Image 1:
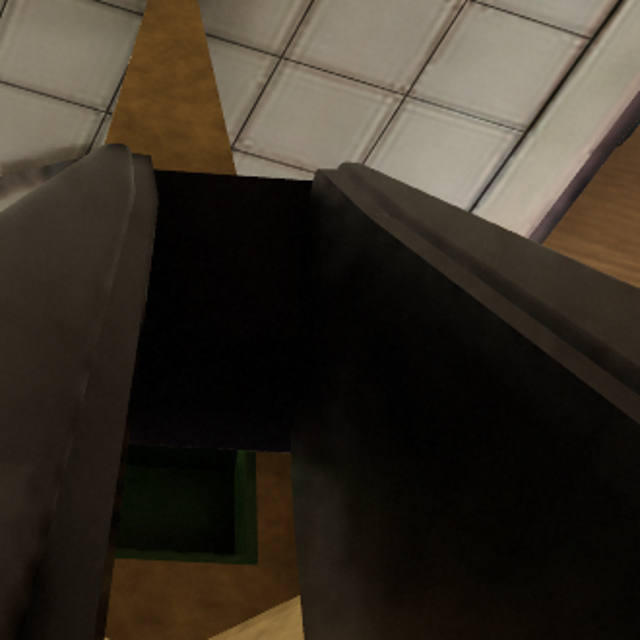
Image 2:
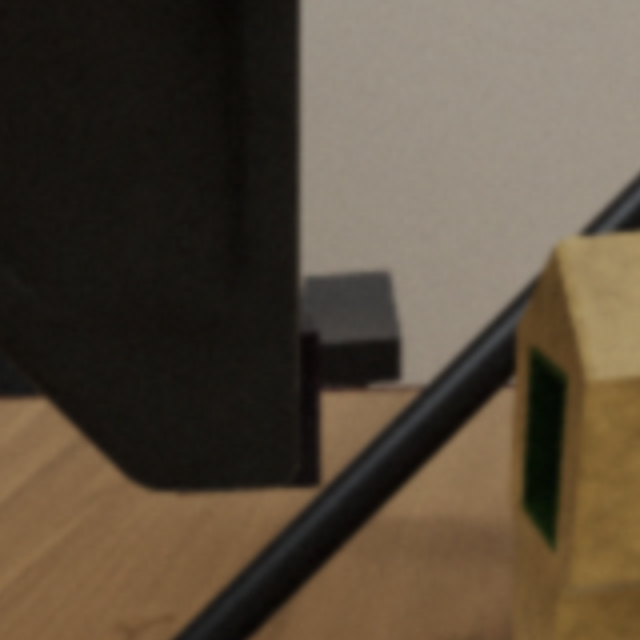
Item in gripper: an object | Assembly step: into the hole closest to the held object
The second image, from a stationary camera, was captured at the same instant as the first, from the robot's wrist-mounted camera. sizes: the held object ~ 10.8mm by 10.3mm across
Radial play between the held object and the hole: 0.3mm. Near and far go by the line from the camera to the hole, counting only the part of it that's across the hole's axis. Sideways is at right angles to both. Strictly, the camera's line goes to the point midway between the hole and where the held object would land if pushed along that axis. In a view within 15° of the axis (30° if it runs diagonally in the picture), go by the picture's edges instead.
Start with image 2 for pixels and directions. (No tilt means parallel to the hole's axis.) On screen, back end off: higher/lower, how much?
Higher, 2°
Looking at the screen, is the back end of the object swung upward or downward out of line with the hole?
upward
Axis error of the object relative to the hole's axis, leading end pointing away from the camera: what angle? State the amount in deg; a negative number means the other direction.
0
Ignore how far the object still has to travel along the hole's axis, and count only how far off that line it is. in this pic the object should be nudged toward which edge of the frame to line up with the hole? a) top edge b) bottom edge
b
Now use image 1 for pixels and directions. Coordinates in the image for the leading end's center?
[206, 372]
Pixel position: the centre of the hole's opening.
[159, 477]
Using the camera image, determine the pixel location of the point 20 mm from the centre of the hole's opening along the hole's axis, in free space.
[185, 278]
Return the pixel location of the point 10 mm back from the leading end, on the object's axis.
[225, 260]
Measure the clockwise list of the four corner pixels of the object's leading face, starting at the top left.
[115, 294], [297, 306], [303, 455], [107, 444]
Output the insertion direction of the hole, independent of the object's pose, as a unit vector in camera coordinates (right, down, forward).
[-0.11, 0.74, 0.67]
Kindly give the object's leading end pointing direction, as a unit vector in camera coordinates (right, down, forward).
[-0.11, 0.71, 0.69]
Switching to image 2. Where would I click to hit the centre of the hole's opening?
[542, 447]
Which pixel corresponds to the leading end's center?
[316, 396]
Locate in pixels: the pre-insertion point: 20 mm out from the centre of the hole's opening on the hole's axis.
[289, 471]
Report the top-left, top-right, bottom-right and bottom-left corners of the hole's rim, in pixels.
[531, 354], [565, 384], [553, 542], [523, 500]
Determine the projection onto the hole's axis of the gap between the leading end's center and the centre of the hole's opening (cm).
1.8
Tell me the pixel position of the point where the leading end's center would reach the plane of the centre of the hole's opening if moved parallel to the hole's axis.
[542, 375]
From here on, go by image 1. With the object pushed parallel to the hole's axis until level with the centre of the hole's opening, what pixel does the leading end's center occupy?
[180, 542]
